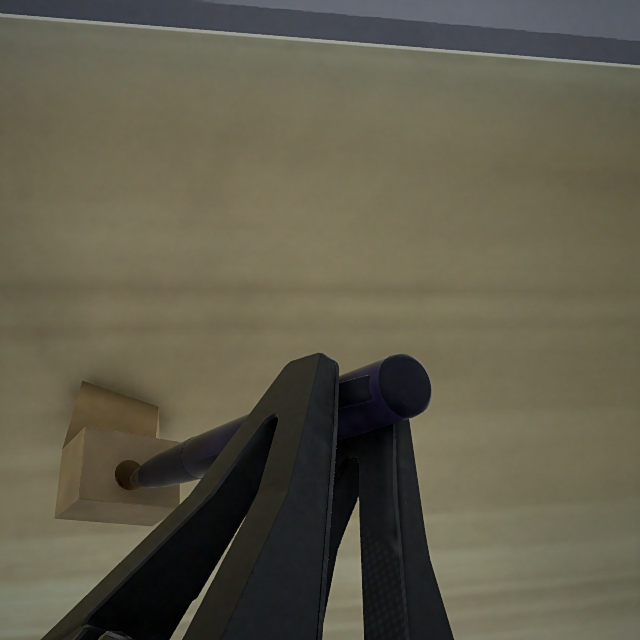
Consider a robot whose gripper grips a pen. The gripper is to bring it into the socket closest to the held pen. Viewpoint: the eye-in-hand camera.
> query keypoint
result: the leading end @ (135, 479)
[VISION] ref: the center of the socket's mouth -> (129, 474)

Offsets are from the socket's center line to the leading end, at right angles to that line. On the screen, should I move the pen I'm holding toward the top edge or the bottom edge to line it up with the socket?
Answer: top

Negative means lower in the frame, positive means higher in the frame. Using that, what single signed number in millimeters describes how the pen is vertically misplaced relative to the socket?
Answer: -1.3 mm

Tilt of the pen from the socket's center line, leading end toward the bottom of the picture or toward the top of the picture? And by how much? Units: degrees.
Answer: Up, 10°
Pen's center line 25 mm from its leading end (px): (167, 468)
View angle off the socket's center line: 29°
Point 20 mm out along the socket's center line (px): (155, 455)
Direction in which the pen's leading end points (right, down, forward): [-0.60, 0.32, 0.73]
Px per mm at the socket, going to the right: 2.9

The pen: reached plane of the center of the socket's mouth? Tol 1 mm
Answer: Yes
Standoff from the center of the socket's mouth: 0.4 mm
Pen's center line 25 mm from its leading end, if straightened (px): (168, 454)
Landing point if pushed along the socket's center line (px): (134, 480)
